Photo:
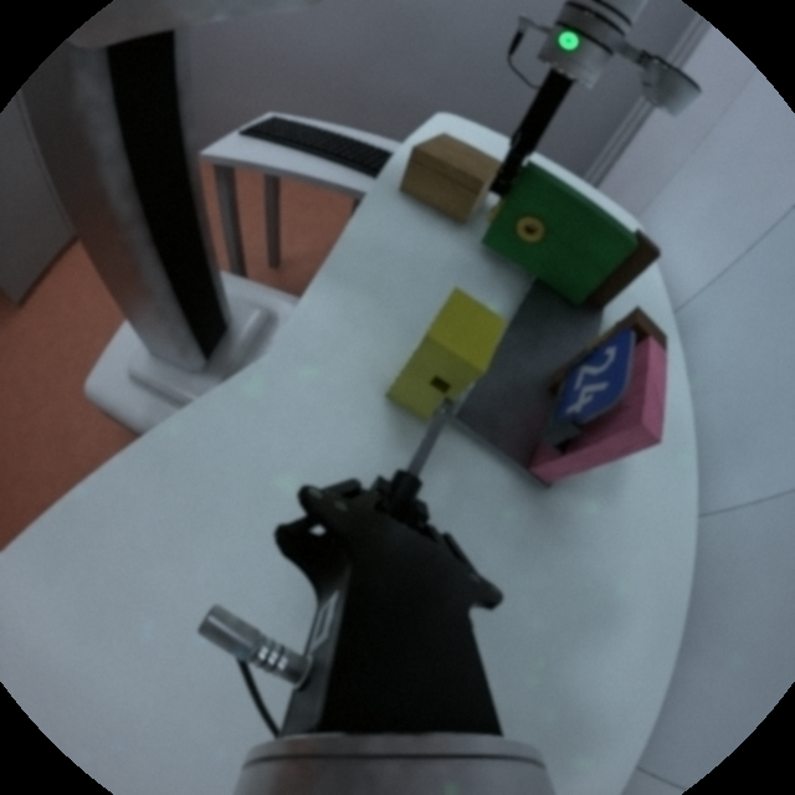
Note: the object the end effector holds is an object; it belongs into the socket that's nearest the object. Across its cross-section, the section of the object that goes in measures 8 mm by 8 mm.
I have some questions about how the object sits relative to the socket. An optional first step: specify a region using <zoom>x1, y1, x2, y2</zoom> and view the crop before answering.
<zoom>370, 360, 500, 490</zoom>
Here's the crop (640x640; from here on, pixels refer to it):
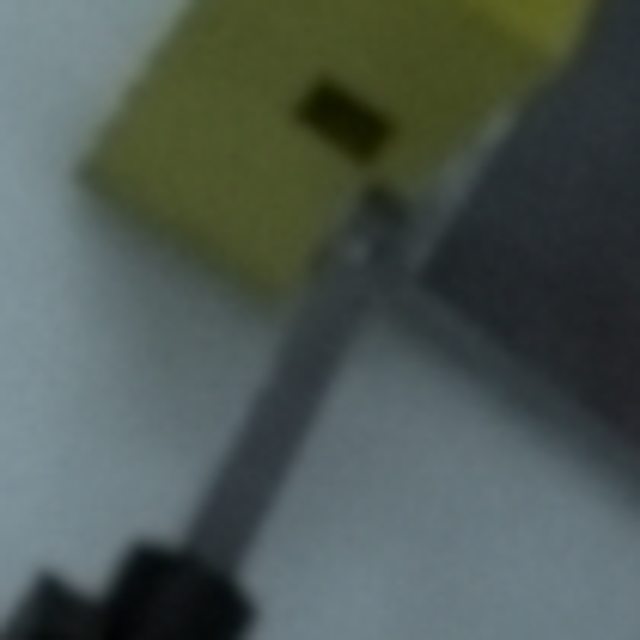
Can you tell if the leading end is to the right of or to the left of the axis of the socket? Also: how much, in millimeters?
right, 8.6 mm
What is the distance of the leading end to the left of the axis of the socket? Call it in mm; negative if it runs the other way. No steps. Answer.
-8.6
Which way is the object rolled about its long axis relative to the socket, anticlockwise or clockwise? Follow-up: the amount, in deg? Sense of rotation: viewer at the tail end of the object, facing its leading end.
Can't tell exactly from this view: somewhere between 27° clockwise and 16° anticlockwise. A closer look or another angle would help.
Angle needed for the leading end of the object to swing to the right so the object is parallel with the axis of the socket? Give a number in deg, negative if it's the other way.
0
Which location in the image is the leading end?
[384, 194]
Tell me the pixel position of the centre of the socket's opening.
[346, 123]
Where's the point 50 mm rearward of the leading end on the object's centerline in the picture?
[219, 524]
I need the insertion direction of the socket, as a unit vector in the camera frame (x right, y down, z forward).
[0.46, -0.76, 0.45]
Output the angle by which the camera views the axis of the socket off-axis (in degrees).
58°
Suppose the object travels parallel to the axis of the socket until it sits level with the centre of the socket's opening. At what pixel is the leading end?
[405, 151]
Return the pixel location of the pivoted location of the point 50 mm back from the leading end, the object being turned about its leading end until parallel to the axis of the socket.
[215, 526]
